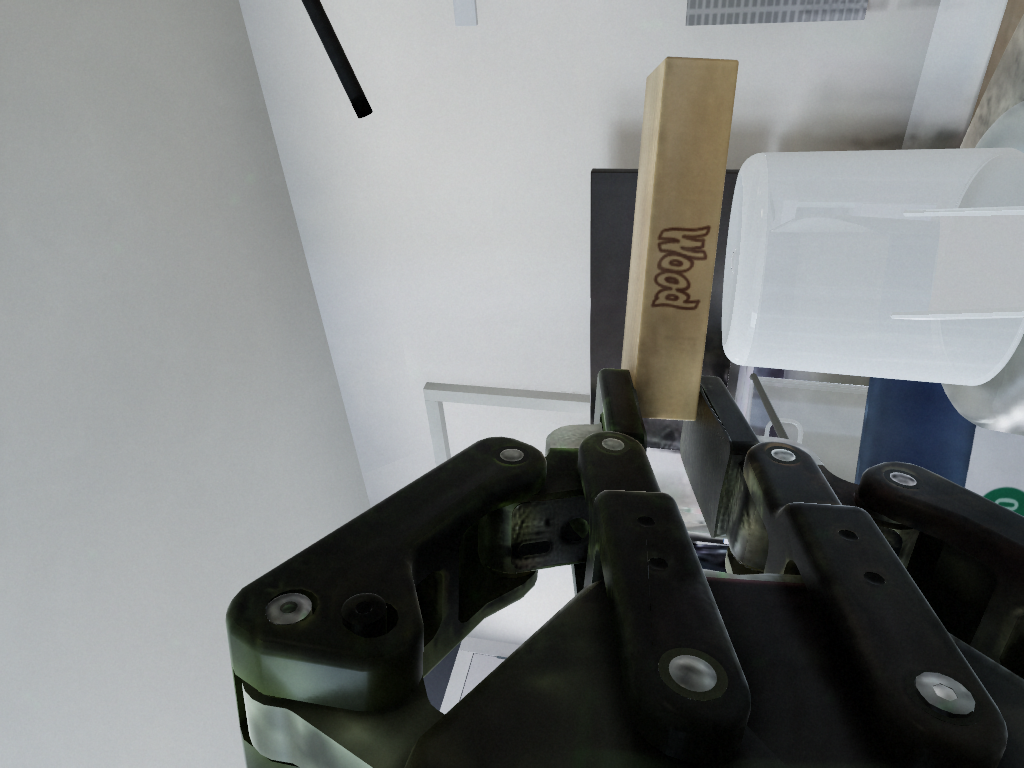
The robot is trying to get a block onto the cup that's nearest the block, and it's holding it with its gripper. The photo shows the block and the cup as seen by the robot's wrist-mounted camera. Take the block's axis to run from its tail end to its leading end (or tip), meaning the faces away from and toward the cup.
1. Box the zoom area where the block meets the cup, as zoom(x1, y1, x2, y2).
zoom(460, 0, 1010, 550)
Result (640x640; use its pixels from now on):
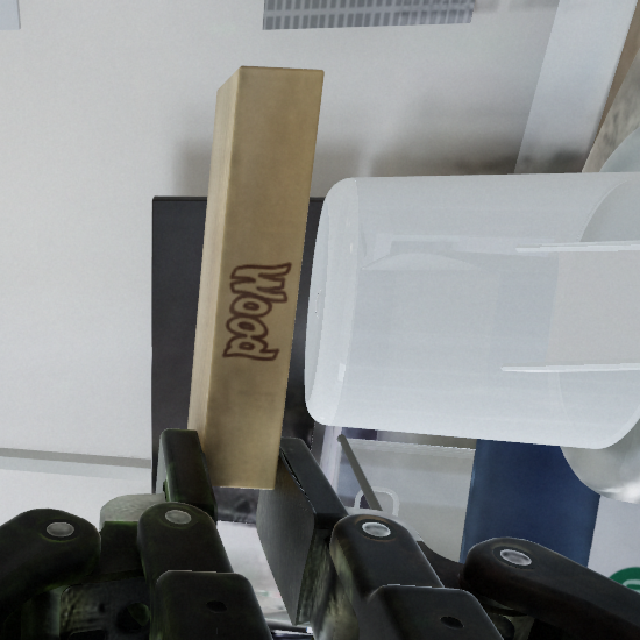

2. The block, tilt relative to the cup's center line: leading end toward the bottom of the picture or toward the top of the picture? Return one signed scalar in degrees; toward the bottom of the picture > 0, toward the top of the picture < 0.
1

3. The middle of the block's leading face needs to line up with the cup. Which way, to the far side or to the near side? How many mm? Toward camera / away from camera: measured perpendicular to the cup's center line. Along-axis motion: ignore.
Can't tell exactly from this view: probably between 11.0 mm to the near side and 1.0 mm to the far side. I'd look again from closer, or from another side.

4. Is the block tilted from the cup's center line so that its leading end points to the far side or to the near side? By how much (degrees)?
far side, 11°

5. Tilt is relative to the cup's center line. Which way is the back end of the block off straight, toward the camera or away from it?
Toward the camera, by 11°.
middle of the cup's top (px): (315, 303)
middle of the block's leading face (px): (282, 289)
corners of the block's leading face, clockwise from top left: (290, 92), (325, 68), (275, 491), (250, 455)
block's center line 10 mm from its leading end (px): (231, 286)
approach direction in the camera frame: [0.97, 0.08, -0.21]
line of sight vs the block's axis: 76°
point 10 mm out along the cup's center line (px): (260, 301)
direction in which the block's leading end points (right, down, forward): [1.00, 0.05, -0.02]
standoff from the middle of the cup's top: 5.8 mm
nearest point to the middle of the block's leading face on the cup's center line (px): (283, 302)
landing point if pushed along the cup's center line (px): (314, 290)
